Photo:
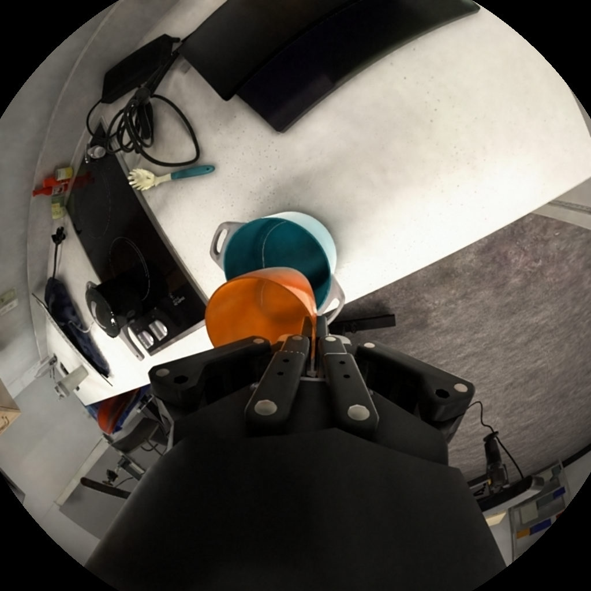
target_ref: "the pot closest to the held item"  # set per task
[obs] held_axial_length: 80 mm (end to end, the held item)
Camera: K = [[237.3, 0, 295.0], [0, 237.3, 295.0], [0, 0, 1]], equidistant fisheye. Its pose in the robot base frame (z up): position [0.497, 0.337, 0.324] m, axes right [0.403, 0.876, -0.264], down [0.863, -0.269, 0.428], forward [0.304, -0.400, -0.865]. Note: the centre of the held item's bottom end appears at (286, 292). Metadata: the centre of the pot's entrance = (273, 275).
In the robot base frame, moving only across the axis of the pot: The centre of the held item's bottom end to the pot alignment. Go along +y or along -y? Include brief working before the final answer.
Move right ≈ -16.5 mm, along [0.42, 0.91, 0.00]
Move down in the image ≈ -11.5 mm, along [0.91, -0.42, 0.00]
y: -16.5 × 0.91 + -11.5 × -0.42 = -10.2 mm
=> -y

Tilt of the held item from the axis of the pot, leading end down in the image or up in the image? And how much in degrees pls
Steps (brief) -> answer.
Leading end at (286, 292)
50 mm back along its center line: (270, 315)
If it were straight, that would be at (266, 319)
The difference has a component of 4.9 px up in the image
At about 1.13 px/mm, that's 4.9 / 1.13 = 4.3 mm
Its tail end leans asin(4.3 / 50) = 5° that way, so its leading end points down in the image
=> Down, 5 degrees

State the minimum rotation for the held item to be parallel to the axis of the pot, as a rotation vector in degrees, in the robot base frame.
[5, 3, 0]

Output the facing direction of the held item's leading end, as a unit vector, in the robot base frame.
[0.06, -0.09, -0.99]

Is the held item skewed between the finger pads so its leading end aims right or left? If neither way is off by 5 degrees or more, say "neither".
Right

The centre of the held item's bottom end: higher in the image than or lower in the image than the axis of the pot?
Lower

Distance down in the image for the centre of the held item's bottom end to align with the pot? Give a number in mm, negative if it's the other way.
-11.5
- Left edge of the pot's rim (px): (225, 270)
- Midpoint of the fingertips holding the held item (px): (314, 330)
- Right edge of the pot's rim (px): (329, 280)
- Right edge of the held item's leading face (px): (312, 294)
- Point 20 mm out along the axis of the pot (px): (265, 282)
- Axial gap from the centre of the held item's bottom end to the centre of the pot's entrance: 11.0 mm
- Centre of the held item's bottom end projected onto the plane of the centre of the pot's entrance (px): (289, 287)
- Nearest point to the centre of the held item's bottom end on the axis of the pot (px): (269, 279)
